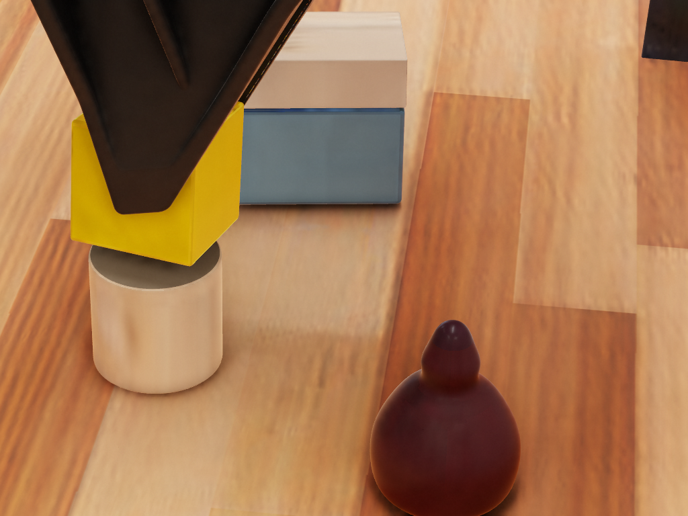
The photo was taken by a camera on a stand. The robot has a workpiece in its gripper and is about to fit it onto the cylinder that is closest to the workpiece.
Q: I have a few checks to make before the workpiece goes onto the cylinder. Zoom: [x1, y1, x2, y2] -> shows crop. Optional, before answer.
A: [0, 130, 270, 400]
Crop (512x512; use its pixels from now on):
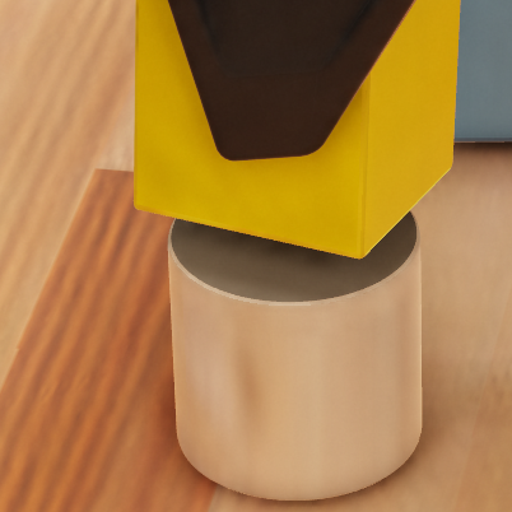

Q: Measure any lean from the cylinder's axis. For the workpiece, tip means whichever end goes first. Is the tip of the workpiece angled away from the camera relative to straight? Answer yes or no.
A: no

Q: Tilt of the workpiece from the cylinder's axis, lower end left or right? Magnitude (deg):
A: left, 3 degrees

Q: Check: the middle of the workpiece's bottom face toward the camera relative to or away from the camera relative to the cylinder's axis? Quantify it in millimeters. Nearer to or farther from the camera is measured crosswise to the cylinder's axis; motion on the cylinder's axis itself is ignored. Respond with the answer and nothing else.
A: toward, 0.5 mm

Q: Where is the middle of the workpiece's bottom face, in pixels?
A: (295, 189)

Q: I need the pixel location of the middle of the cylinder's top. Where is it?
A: (294, 233)

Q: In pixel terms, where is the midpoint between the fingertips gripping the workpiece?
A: (319, 99)

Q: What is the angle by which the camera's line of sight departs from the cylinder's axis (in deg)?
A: 57 degrees

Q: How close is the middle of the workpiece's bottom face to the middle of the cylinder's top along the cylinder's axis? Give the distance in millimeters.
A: 6.5 mm

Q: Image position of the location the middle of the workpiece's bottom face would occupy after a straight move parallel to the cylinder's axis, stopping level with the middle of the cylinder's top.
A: (296, 235)
